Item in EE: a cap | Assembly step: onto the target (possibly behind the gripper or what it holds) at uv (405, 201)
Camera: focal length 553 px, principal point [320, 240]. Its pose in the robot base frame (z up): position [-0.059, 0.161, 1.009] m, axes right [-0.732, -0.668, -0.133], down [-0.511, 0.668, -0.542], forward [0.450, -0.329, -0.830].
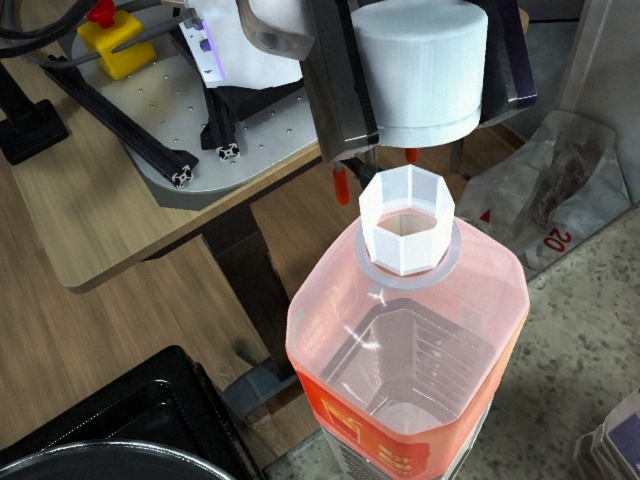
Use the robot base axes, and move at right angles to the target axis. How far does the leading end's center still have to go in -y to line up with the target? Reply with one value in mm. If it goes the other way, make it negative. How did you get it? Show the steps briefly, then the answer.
Move right ≈ -1.2 mm, along [-0.79, -0.61, 0.00]
Move away from the camera ≈ -1.6 mm, along [0.61, -0.79, 0.00]
y: -1.2 × -0.61 + -1.6 × -0.79 = 2.0 mm
Answer: -2.0
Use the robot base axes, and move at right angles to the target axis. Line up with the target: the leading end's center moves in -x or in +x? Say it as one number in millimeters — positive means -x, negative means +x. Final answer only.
0.0
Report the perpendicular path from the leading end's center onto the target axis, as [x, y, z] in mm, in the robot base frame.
[0.0, 2.0, 0.0]
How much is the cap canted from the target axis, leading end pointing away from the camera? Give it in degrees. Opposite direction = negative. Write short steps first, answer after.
Leading end at [410, 117]
20 mm back along its center line: [412, 29]
If it were straight, that would be at [410, 46]
The difference has a component of 21.7 px away from the camera
At about 3.08 px/mm, that's 21.7 / 3.08 = 7.0 mm
Its back end leans asin(7.0 / 20) = 20° that way, so its leading end points towards the camera
Answer: -20
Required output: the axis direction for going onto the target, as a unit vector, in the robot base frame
[0.00, 0.00, -1.00]
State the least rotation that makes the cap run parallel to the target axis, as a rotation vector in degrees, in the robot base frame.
[-17, -12, 0]
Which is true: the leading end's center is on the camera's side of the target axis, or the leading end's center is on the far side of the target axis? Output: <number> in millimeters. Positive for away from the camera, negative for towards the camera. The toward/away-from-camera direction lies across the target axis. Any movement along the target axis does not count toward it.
1.6
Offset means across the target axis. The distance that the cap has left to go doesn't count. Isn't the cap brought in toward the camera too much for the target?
No
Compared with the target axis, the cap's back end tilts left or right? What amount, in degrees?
1° right
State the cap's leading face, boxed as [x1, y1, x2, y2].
[343, 91, 479, 148]
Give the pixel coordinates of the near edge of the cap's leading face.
[411, 149]
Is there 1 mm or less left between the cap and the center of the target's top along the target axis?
No
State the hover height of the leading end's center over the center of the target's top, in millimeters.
30.8
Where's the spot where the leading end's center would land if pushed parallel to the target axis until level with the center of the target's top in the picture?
[410, 196]
